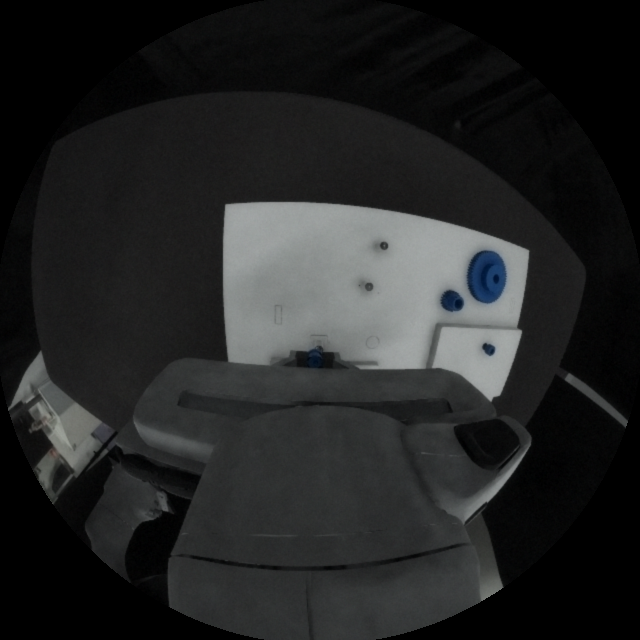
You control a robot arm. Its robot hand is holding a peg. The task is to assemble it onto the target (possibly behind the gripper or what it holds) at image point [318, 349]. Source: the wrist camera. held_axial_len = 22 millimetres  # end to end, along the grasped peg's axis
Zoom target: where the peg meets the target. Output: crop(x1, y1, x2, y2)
crop(280, 300, 380, 400)
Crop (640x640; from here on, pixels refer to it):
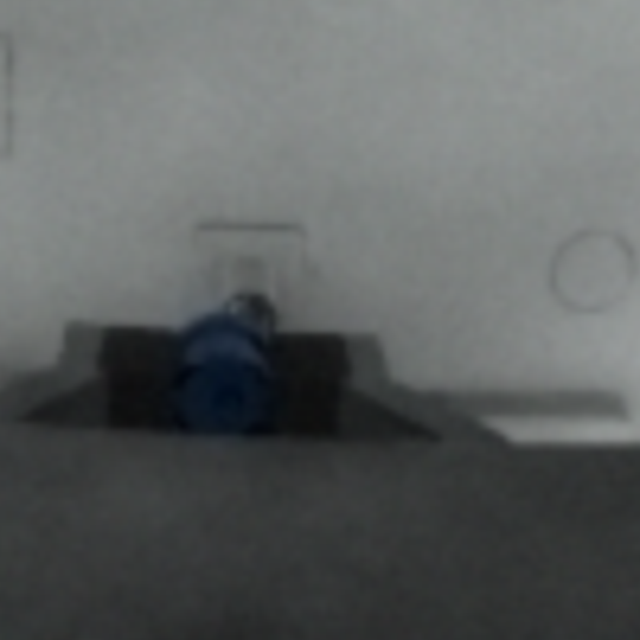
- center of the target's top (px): [249, 318]
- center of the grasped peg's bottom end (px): [220, 360]
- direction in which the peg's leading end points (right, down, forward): [-0.04, -0.20, 0.98]
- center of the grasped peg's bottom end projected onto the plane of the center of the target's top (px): [220, 306]
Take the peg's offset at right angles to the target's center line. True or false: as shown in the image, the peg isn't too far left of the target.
False
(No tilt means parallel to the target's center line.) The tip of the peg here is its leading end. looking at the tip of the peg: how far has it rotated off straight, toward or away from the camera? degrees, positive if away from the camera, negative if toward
+5°
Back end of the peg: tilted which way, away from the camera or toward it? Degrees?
Toward the camera, 5°
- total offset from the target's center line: 5 mm
